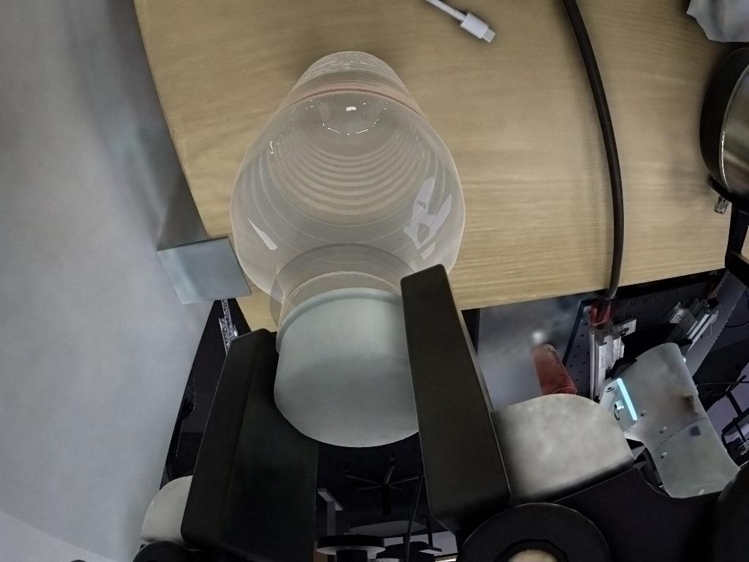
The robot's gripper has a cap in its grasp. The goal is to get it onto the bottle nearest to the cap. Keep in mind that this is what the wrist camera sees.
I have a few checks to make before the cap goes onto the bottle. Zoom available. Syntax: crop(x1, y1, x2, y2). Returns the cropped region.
crop(210, 250, 500, 540)
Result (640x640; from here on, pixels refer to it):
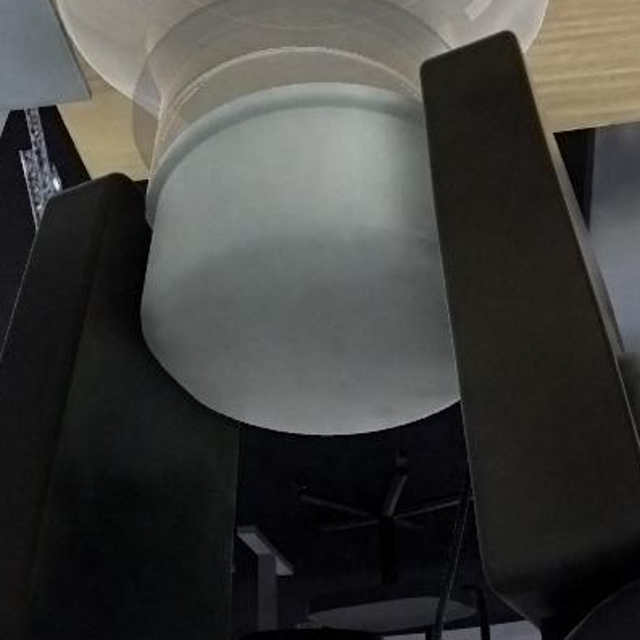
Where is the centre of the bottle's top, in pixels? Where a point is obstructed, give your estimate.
(302, 161)
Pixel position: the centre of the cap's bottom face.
(326, 225)
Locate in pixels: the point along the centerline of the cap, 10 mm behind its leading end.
(326, 325)
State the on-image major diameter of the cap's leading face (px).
358
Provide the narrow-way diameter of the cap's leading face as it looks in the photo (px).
250
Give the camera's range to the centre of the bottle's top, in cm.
7.1 cm
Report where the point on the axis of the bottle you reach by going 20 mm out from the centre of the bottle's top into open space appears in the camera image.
(304, 368)
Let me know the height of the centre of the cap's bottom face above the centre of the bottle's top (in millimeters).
6.9
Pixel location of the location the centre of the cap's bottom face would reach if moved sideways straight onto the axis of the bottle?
(303, 224)
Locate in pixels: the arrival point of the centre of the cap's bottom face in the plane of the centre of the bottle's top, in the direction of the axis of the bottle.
(324, 162)
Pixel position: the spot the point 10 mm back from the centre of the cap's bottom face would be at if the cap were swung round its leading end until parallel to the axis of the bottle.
(330, 331)
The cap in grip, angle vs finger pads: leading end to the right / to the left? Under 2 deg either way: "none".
none
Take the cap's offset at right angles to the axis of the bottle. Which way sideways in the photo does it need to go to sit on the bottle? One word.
left
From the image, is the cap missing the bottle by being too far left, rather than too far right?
No
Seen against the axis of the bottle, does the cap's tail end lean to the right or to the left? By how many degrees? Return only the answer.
2 deg left
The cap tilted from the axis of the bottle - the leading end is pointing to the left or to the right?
right
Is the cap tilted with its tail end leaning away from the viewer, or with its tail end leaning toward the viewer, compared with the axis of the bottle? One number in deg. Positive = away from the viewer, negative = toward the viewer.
-5
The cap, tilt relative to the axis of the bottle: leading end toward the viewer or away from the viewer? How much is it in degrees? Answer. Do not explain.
5 deg away
